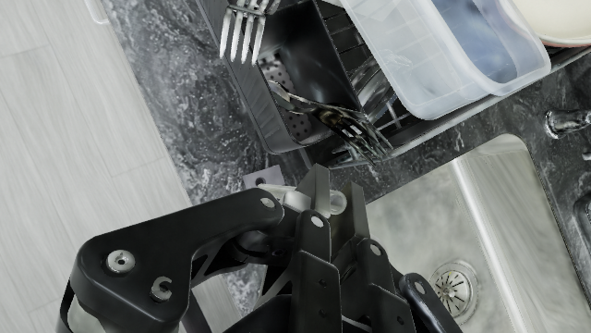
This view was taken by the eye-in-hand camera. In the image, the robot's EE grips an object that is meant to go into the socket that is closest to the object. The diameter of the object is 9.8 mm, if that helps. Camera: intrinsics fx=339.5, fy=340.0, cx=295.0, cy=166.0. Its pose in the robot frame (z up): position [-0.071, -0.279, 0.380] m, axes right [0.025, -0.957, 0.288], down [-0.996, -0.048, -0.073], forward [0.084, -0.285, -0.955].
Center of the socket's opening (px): (260, 182)
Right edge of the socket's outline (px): (266, 182)
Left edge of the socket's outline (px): (255, 182)
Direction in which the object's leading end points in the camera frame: [-0.24, 0.04, 0.97]
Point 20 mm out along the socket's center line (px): (264, 182)
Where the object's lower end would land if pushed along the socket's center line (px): (259, 188)
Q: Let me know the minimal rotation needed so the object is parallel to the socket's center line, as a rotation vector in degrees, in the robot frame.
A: [3, 2, 0]
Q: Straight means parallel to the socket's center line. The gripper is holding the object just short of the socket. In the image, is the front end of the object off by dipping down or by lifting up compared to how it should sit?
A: up
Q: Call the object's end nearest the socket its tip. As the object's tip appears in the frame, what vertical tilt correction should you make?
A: Tip tilted down
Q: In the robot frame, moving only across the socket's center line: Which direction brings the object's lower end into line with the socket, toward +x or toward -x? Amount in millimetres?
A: +x, 6 mm
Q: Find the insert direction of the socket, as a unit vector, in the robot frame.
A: [0.00, 0.00, -1.00]
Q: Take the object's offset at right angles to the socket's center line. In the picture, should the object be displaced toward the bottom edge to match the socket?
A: No
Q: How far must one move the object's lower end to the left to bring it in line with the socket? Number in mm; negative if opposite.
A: -1
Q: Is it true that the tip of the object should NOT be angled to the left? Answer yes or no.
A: no
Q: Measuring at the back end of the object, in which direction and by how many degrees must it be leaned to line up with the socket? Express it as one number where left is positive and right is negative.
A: -3°
